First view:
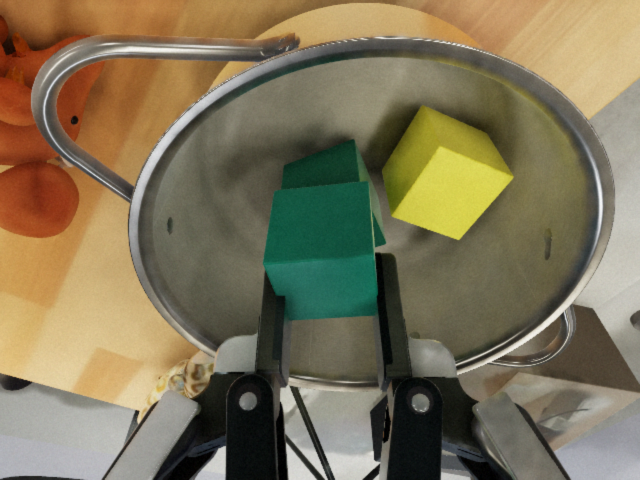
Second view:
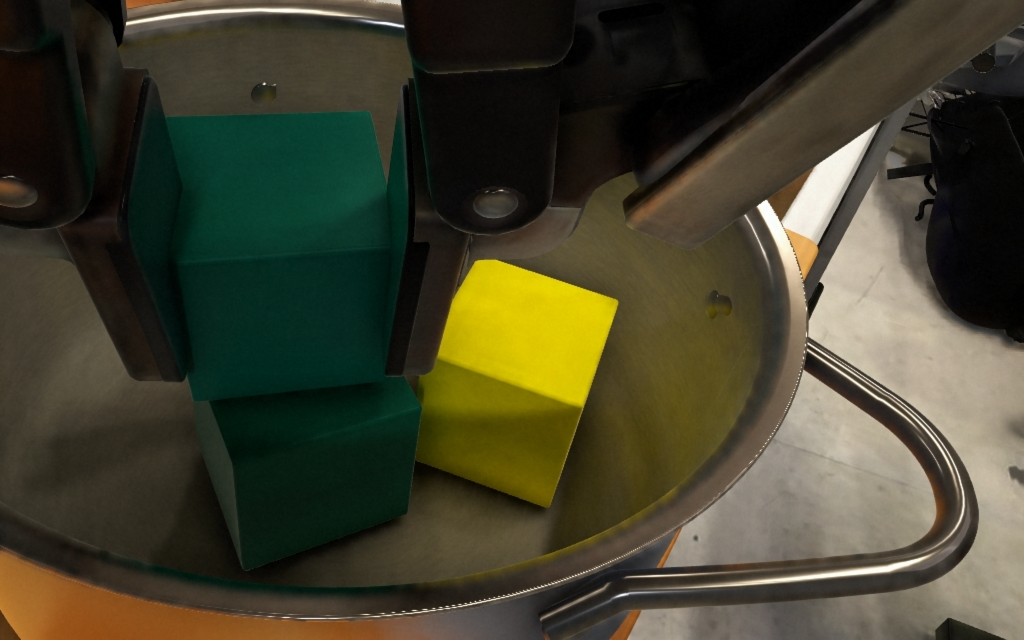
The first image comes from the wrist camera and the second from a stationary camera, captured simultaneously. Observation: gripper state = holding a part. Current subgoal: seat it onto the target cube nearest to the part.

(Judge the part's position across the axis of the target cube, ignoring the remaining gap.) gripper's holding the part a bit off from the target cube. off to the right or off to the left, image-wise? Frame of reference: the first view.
to the left
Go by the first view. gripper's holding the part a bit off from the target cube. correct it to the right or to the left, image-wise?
to the right
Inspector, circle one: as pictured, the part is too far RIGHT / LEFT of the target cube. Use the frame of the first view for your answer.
Left
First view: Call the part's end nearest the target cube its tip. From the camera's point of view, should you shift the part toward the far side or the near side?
The far side
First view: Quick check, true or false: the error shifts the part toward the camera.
True
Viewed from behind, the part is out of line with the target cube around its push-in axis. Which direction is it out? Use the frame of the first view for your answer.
Clockwise
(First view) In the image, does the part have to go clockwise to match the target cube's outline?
No.
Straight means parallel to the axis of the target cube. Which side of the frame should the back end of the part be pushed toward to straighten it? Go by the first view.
Right
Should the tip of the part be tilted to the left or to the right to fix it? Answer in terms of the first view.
The tip should be tilted to the left.
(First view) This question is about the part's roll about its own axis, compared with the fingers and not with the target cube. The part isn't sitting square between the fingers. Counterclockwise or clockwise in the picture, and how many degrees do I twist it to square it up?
Clockwise, 7°
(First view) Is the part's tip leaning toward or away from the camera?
It's leaning toward the camera.
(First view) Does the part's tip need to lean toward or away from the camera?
It needs to lean away from the camera.
